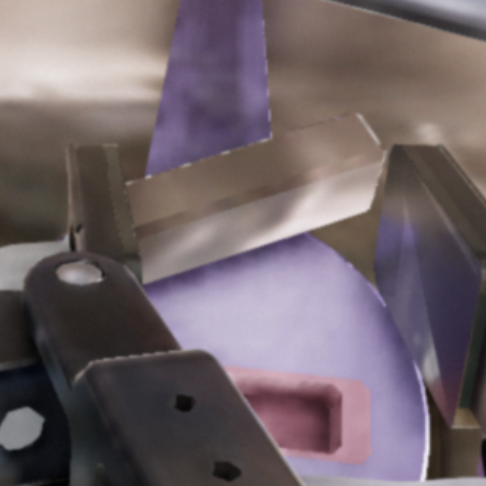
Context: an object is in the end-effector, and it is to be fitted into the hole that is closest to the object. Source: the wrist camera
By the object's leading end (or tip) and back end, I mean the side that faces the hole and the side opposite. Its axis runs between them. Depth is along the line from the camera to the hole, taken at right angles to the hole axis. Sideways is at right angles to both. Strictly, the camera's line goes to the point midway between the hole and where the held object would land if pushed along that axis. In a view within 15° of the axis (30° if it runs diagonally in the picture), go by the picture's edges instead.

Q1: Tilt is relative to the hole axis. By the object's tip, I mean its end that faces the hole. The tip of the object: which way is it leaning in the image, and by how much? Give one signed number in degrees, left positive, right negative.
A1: -3°

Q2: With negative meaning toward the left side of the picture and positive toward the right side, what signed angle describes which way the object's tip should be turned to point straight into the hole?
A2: -3°

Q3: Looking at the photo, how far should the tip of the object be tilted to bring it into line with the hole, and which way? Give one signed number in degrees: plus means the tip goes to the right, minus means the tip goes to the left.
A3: -3°

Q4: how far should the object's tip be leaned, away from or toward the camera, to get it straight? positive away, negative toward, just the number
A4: +9°

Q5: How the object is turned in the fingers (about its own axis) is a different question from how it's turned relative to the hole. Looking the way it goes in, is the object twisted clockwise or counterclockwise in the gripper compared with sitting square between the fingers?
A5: It's twisted counterclockwise in the gripper.

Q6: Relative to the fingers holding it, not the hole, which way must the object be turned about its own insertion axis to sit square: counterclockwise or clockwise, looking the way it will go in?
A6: Clockwise

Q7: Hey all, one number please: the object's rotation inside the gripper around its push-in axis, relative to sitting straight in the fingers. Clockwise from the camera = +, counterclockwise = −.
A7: -21°

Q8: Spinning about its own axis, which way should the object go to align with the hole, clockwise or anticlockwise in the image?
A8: It should go clockwise.

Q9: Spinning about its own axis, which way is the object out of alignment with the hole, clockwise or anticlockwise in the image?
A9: It's out anticlockwise.

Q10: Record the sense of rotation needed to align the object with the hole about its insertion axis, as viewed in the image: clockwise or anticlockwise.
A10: clockwise

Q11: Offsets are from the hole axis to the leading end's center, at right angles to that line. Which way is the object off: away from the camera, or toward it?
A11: away
